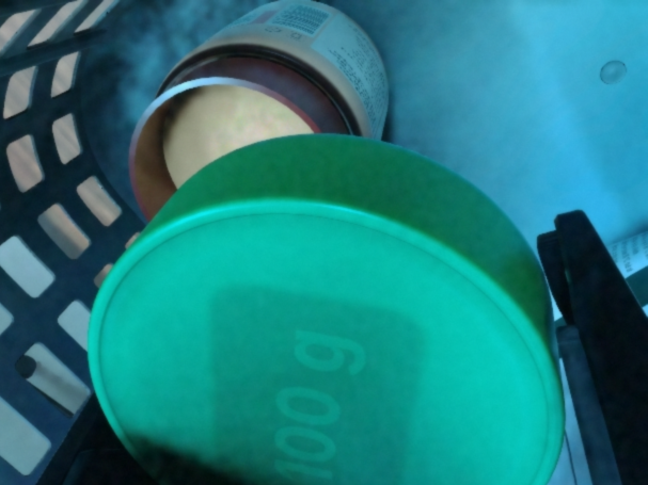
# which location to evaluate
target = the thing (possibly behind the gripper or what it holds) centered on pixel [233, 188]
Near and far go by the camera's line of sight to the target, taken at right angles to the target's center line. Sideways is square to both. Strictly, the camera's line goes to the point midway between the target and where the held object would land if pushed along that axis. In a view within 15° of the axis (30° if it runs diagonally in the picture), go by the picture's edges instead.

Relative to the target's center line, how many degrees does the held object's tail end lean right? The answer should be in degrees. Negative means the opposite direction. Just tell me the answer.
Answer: -1
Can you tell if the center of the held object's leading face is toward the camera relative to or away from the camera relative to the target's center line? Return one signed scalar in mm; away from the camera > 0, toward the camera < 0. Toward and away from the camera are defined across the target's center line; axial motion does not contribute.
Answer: -23.0
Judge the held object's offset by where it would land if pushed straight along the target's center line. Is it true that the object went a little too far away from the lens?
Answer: No
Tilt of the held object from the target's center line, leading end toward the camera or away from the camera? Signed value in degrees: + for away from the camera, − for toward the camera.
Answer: 1
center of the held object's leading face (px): (334, 329)
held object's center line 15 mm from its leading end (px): (314, 392)
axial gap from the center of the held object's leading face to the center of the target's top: 61.2 mm
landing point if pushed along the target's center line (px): (378, 172)
